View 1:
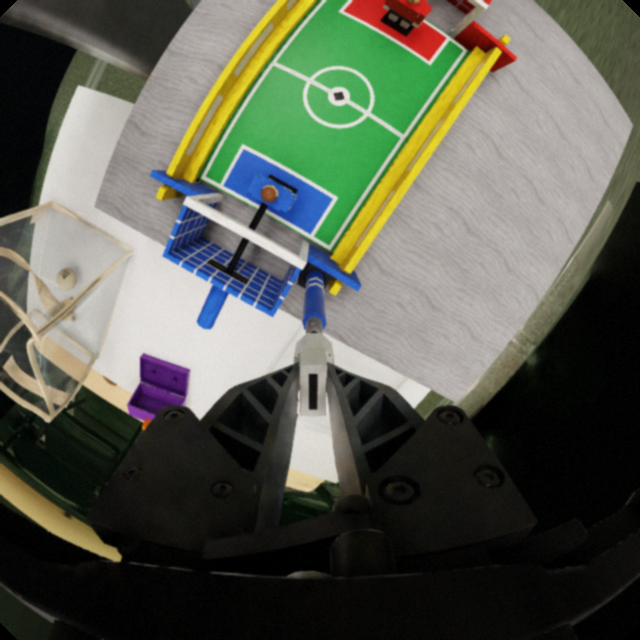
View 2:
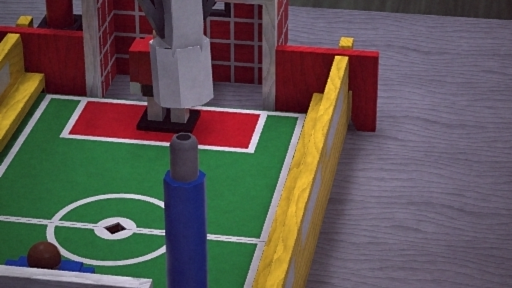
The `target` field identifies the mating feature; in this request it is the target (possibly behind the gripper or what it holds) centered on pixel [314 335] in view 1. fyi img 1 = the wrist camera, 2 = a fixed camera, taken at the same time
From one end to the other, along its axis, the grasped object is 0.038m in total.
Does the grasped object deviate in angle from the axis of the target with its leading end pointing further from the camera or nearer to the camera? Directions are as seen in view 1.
further
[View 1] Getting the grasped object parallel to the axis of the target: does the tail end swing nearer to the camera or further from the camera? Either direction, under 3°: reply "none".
further
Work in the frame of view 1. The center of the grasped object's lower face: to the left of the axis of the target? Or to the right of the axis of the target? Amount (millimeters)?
0 mm
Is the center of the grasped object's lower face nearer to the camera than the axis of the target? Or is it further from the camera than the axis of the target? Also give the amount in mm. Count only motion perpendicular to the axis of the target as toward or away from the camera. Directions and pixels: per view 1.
further, 1 mm
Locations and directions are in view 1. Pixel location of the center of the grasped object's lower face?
[314, 349]
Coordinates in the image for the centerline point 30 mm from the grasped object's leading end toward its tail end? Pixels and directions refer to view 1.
[313, 381]
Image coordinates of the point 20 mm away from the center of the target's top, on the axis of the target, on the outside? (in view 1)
[313, 357]
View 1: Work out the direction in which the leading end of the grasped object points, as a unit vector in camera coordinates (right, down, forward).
[-0.01, -0.28, 0.96]
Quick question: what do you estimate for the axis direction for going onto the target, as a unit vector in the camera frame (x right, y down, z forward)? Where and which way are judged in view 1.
[-0.01, -0.42, 0.91]
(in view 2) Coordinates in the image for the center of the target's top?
[183, 137]
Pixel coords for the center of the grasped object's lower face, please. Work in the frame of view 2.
[183, 99]
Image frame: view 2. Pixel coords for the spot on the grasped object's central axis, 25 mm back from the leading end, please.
[177, 16]
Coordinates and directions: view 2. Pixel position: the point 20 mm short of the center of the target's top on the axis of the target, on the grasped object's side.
[182, 76]
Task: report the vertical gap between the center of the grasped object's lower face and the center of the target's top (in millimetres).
13 mm
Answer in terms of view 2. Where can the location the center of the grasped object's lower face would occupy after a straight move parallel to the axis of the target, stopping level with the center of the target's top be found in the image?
[184, 138]
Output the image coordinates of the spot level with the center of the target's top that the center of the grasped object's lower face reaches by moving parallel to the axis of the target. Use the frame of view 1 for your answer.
[314, 336]
